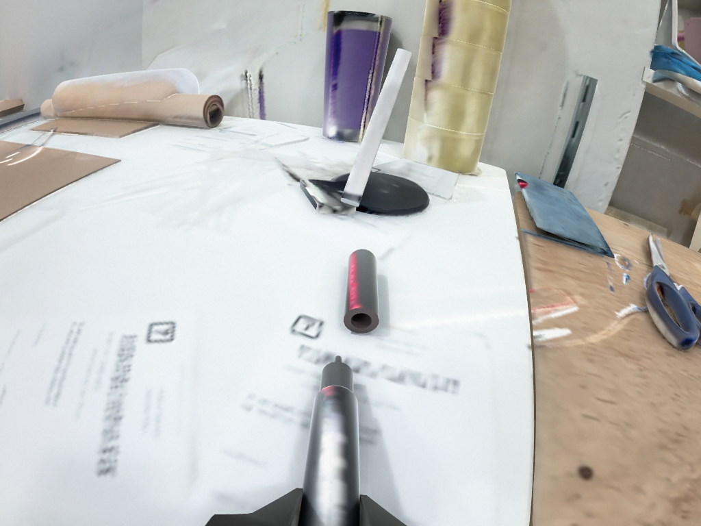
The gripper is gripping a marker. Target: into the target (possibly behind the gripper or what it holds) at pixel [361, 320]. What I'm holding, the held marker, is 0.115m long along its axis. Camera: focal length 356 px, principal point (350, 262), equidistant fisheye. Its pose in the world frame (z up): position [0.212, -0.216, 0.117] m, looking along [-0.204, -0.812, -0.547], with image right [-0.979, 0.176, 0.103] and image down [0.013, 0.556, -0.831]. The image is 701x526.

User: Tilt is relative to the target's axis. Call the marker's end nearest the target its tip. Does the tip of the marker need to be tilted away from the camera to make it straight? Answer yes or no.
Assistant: no
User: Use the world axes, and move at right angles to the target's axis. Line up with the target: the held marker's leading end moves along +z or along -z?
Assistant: +z
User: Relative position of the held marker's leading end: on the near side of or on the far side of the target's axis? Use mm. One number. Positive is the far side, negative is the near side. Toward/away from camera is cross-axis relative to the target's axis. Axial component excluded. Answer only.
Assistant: 3.9
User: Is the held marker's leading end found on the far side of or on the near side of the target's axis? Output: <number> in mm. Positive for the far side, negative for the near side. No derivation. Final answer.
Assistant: 3.9
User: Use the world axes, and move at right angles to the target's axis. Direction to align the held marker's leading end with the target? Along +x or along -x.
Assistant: -x
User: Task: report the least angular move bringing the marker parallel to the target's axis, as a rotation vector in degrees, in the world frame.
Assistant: [-18, 4, 0]
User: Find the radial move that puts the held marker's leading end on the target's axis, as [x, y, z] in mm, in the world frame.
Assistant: [-8.2, 1.8, 4.5]
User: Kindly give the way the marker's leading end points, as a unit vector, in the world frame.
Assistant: [-0.20, -0.93, -0.31]
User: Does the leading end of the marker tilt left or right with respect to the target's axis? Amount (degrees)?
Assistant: Left, 1 degree
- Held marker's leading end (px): (338, 358)
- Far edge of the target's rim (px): (360, 328)
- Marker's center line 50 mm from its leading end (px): (333, 446)
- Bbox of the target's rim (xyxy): [350, 313, 371, 328]
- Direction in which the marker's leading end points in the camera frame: [0.00, -0.27, 0.96]
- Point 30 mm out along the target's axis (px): (360, 375)
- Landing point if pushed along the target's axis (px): (340, 326)
